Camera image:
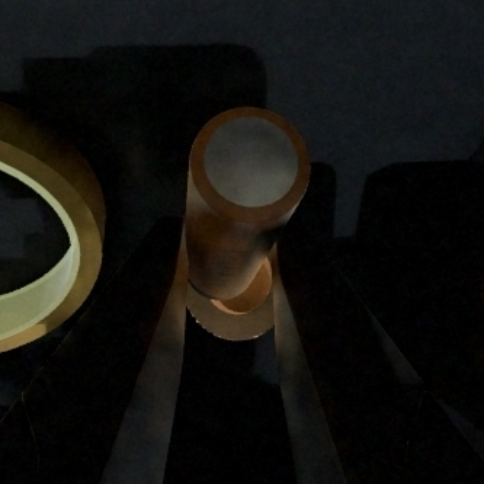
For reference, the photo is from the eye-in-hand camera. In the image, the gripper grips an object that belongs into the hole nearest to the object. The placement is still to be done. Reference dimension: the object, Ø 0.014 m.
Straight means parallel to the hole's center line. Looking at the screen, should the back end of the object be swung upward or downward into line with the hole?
downward

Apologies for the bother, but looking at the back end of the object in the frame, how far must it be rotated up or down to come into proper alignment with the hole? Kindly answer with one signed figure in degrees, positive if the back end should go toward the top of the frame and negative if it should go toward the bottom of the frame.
-8°

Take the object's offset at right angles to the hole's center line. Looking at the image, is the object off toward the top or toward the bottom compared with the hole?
It's off toward the top of the image.

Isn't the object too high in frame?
Yes

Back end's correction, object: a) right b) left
b

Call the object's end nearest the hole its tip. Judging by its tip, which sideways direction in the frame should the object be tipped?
Right
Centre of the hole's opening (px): [237, 275]
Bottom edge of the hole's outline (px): [237, 314]
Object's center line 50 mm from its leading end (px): [250, 160]
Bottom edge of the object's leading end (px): [219, 301]
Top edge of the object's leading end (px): [219, 224]
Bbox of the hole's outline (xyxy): [203, 239, 271, 314]
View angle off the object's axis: 13°
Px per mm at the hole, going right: 4.5
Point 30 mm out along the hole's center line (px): [231, 266]

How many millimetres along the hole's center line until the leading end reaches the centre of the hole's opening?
Unclear when looking along the axis: about 15 to 29 mm. A look from the side would settle it.
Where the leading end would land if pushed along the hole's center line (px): [224, 267]
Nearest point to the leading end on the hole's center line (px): [234, 270]
